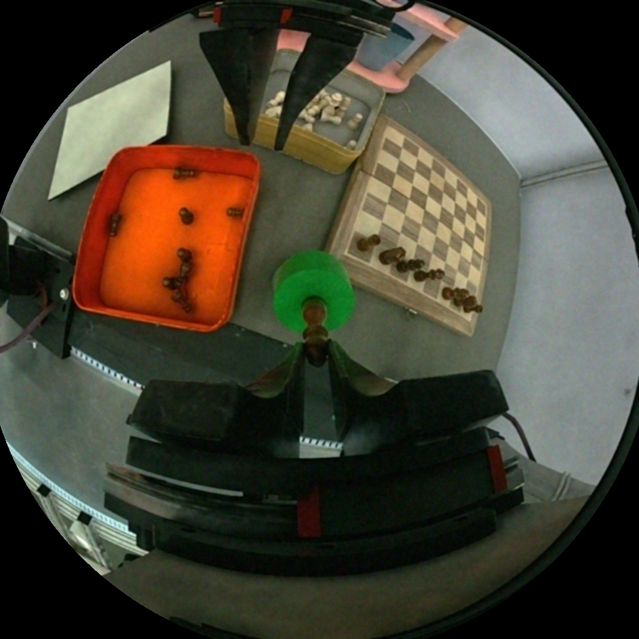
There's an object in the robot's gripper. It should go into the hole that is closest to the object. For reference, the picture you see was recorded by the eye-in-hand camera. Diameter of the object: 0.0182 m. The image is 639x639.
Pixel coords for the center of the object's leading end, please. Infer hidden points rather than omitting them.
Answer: (314, 309)

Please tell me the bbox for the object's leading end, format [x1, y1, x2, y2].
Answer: [302, 299, 326, 318]

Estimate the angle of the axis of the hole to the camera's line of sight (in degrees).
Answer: 38

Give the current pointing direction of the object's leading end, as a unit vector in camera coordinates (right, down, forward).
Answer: [-0.04, -0.60, 0.80]

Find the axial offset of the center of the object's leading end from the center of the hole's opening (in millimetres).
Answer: 15.2

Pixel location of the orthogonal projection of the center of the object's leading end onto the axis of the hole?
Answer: (314, 317)

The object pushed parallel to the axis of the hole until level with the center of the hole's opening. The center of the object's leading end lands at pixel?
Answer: (313, 297)

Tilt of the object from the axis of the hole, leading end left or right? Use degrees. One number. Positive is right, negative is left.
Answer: 1

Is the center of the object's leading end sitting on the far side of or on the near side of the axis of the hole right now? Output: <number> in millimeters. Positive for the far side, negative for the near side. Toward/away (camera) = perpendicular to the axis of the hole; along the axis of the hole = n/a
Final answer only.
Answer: -8.7

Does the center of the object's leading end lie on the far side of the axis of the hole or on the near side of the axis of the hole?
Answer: Near side

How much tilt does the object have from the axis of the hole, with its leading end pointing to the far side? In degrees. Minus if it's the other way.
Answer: 4

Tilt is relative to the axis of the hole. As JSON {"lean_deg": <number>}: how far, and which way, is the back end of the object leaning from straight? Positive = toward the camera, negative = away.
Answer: {"lean_deg": 4}

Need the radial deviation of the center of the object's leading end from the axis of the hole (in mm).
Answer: 8.7
